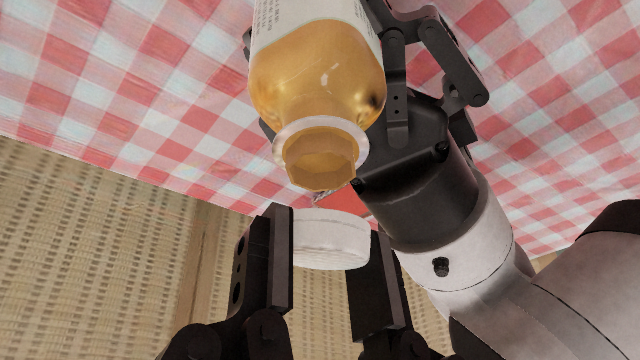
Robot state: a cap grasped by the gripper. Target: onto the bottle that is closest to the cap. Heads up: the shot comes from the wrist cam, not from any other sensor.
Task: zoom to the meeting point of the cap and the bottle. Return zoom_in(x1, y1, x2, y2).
zoom_in(240, 150, 410, 320)
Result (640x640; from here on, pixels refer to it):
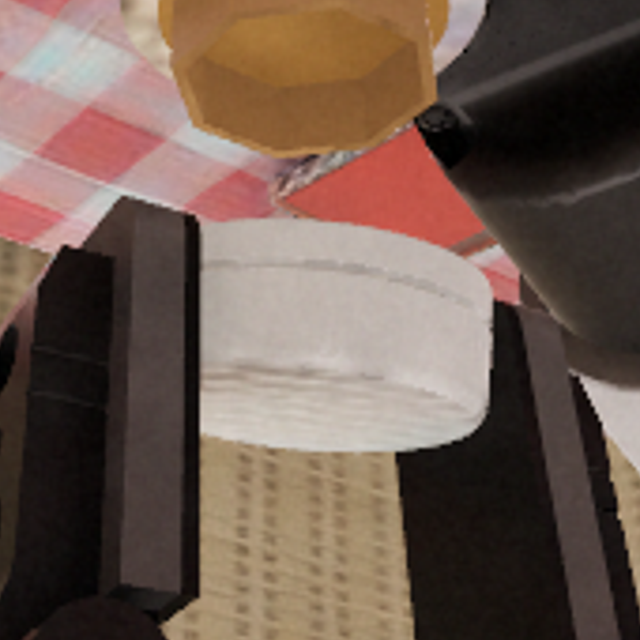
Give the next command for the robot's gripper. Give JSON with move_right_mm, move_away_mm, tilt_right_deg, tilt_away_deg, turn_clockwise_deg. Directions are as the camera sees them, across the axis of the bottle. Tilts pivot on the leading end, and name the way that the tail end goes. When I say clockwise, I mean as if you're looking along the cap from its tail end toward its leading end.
{"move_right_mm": -0.1, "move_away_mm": -0.3, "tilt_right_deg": 6, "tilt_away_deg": -10, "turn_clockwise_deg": 0}
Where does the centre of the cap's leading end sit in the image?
(314, 282)
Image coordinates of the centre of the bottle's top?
(306, 85)
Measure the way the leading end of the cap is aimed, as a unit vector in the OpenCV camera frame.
[0.08, -0.90, 0.43]
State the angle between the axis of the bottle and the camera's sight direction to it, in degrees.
54 degrees
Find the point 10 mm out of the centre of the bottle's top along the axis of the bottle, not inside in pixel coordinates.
(309, 160)
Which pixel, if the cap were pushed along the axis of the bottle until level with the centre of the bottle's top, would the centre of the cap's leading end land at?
(307, 87)
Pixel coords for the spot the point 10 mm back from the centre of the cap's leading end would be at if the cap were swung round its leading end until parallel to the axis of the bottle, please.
(317, 373)
